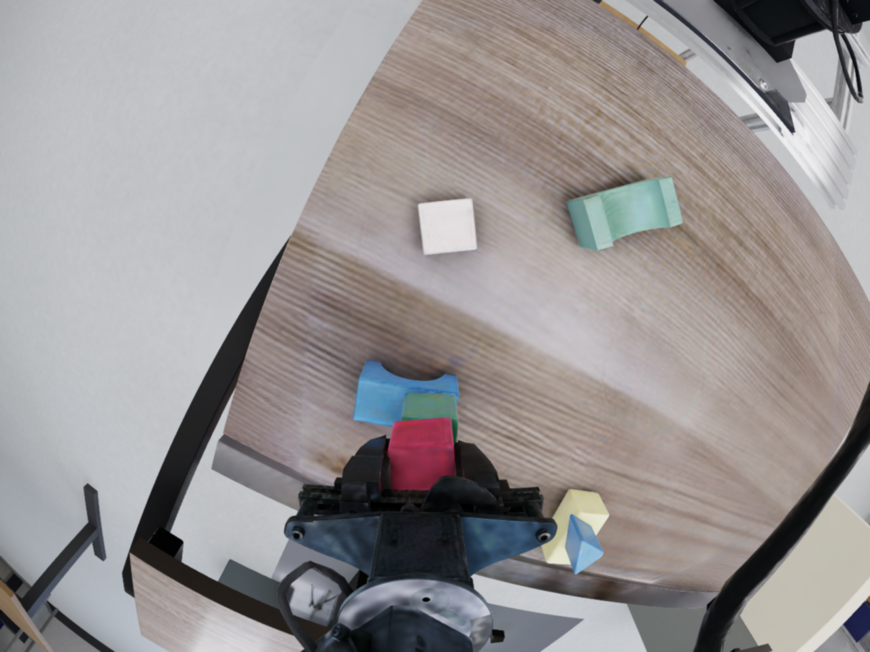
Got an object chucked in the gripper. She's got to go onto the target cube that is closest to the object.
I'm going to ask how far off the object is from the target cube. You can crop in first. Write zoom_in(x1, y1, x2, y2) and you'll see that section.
zoom_in(370, 380, 500, 510)
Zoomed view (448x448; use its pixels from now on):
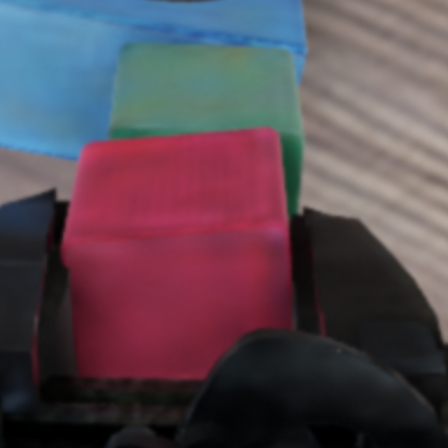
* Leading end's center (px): [186, 220]
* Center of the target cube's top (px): [202, 213]
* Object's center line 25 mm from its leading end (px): [184, 310]
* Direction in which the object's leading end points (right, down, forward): [-0.02, -0.21, 0.98]
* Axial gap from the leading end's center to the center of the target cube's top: 1.6 mm
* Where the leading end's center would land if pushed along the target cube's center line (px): [186, 214]
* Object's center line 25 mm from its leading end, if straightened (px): [182, 319]

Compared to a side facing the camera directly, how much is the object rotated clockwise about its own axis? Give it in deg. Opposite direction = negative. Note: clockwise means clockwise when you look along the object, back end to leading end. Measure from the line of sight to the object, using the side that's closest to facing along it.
-6

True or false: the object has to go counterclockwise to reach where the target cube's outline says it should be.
False.

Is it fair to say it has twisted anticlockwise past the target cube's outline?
Yes

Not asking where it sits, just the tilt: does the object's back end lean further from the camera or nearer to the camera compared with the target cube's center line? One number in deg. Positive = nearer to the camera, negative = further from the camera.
+4

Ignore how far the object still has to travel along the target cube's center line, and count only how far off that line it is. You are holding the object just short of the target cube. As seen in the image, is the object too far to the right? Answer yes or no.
No

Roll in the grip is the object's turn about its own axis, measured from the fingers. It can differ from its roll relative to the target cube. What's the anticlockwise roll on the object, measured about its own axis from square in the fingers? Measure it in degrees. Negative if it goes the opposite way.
+5
